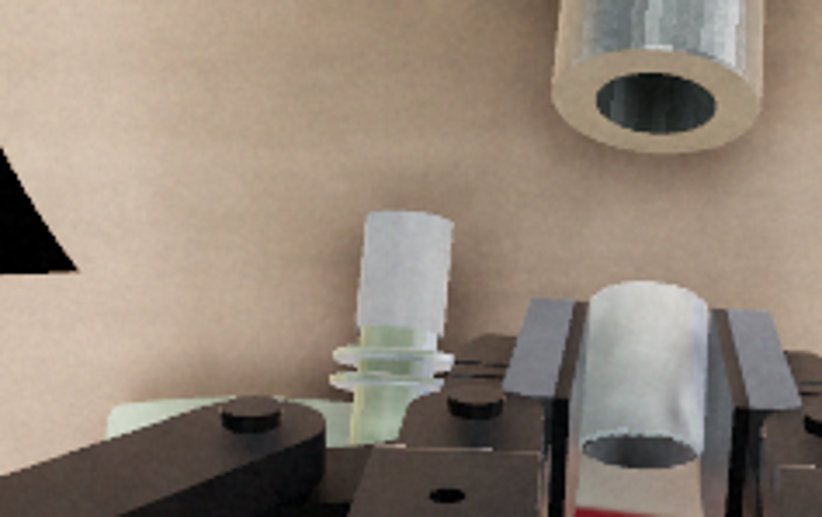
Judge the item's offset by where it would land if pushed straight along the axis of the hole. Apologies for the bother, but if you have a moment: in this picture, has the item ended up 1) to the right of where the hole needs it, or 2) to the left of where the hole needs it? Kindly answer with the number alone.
1
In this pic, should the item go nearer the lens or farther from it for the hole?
Nearer
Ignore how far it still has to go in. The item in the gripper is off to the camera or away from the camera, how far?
Away from the camera, 2.0 mm.
